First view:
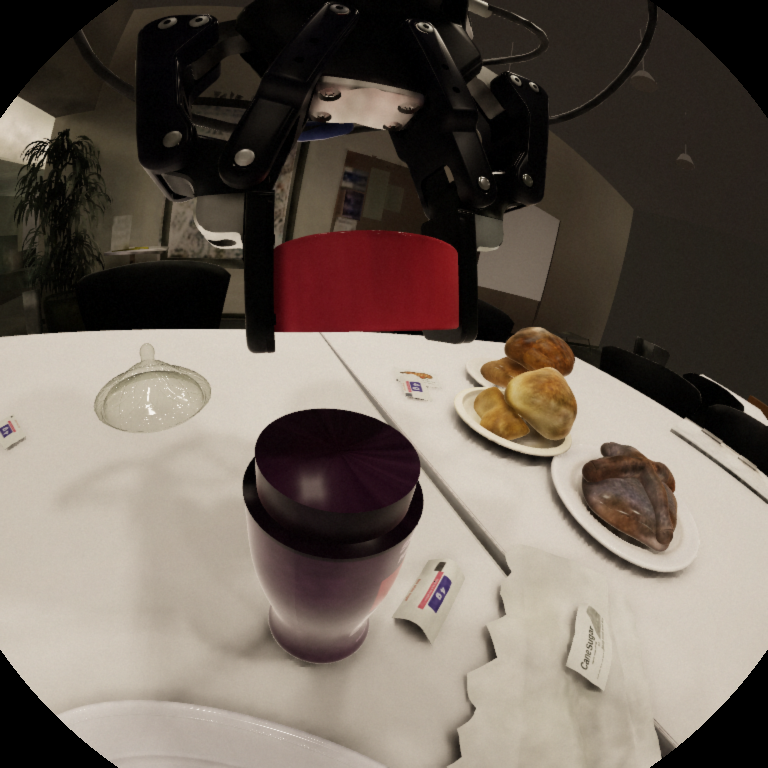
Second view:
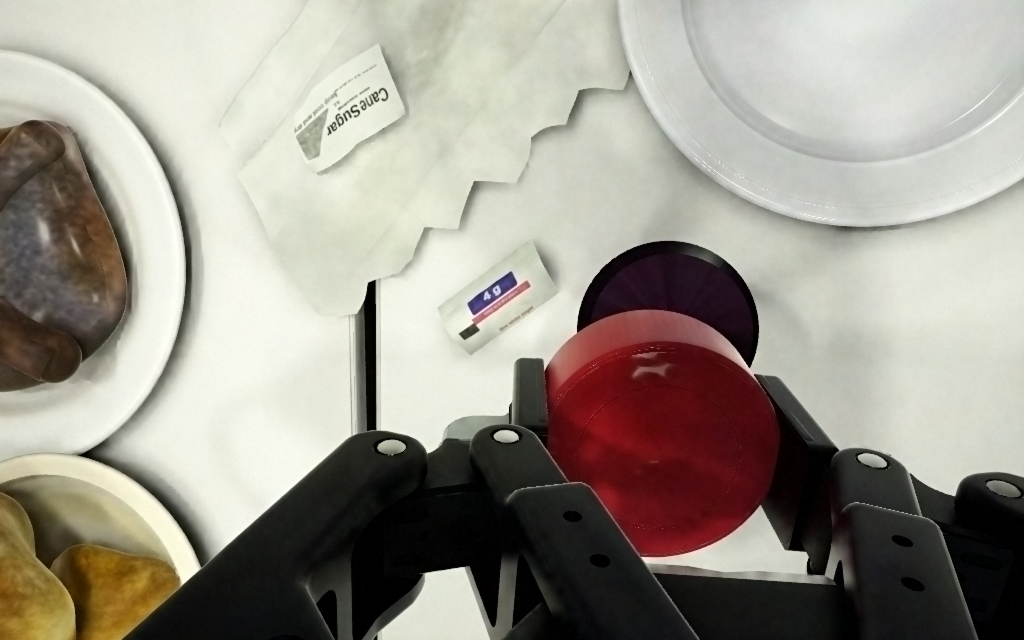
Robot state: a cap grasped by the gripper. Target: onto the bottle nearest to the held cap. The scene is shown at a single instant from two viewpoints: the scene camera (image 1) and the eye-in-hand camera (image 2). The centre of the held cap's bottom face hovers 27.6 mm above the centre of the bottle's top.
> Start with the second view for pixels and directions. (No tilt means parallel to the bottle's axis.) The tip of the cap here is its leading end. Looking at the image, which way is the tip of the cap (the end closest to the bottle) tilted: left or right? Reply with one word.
left

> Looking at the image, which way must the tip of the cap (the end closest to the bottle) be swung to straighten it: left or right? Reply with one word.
right

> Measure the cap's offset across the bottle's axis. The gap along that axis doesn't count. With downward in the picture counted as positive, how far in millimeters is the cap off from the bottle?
+15.6 mm

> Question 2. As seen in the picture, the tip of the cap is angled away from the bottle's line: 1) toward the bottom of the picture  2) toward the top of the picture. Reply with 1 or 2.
2
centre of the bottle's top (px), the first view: [338, 450]
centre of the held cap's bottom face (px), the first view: [363, 327]
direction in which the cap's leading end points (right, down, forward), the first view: [0.01, 0.98, 0.21]
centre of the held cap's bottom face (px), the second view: [643, 412]
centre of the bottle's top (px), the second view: [670, 333]
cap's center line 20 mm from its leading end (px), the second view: [657, 457]
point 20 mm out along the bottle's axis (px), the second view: [678, 341]
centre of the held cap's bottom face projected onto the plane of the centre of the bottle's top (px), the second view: [638, 392]
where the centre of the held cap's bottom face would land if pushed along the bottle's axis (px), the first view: [349, 416]

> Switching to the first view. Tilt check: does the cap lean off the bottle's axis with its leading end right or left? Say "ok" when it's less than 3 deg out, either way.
right

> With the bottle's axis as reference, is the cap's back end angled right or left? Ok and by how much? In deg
left, 10 deg
